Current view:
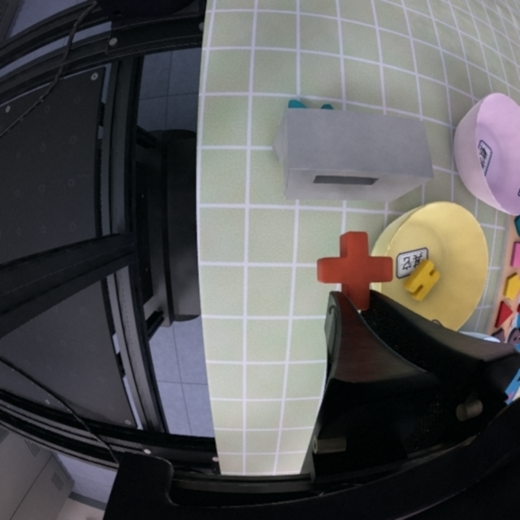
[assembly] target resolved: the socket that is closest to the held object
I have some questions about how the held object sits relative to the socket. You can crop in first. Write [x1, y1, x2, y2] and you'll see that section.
[240, 130, 460, 350]
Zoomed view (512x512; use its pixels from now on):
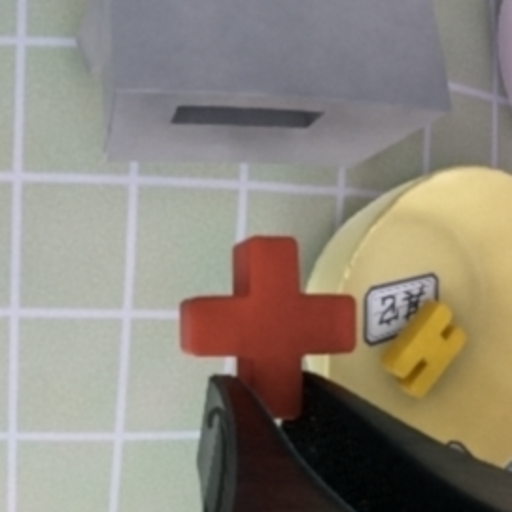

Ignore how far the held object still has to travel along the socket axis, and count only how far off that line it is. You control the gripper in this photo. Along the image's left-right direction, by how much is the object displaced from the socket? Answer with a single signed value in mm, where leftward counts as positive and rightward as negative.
-1.9 mm

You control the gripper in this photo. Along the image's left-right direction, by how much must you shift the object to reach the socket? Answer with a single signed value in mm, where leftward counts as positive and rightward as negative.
+1.9 mm

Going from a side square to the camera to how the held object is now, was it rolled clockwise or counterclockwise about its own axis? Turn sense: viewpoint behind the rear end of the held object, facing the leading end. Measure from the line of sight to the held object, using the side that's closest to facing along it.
Clockwise

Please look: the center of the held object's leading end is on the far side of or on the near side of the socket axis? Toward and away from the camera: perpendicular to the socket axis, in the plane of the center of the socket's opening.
Near side

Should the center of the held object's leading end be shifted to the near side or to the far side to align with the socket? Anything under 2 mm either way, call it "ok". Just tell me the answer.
Far side

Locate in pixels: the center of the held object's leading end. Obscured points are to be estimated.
[263, 238]

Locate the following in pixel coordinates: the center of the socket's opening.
[247, 117]

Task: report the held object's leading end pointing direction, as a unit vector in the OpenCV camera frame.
[-0.02, -1.00, 0.04]

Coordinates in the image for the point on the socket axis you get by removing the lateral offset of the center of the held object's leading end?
[254, 244]

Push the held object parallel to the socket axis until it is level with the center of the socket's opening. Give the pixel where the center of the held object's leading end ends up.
[255, 101]
